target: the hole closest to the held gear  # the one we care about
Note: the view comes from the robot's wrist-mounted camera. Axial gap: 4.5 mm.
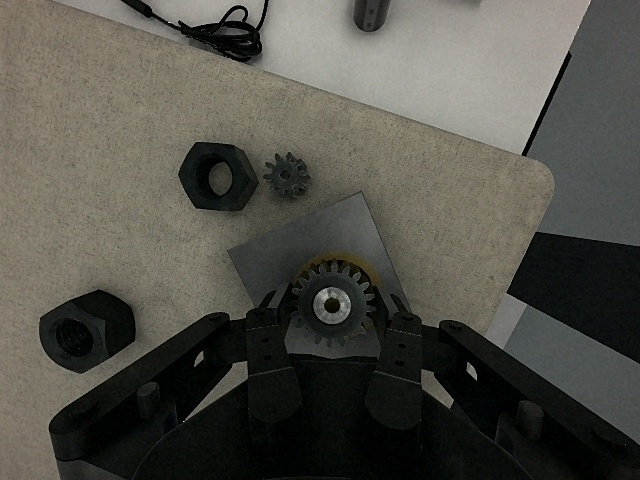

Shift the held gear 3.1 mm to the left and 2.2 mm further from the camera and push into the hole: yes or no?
No. That move goes the wrong way. Tilt the held gear's rear end 5° further from the camera, pivoting on its leading end. Move the held gear 3.1 mm to the right and 2.2 mm further from the camera. Then push it straight in.

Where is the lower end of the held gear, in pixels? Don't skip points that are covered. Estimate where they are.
x=332, y=295

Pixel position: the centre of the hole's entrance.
x=336, y=296

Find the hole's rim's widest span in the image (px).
75

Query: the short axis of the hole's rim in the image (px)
71

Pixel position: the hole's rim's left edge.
x=299, y=295

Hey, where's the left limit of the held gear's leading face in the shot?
x=294, y=294

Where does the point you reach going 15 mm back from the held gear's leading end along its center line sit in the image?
x=332, y=302

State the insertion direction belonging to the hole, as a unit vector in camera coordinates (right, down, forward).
[0.06, -0.15, 0.99]

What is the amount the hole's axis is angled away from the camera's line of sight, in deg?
22

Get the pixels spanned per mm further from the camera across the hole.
1.4

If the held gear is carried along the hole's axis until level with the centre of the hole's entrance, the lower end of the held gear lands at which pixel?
x=332, y=292

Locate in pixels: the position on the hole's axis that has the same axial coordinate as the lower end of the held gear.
x=336, y=298

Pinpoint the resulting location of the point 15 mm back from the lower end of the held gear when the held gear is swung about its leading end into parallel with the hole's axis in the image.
x=331, y=305

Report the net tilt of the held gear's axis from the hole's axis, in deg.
5
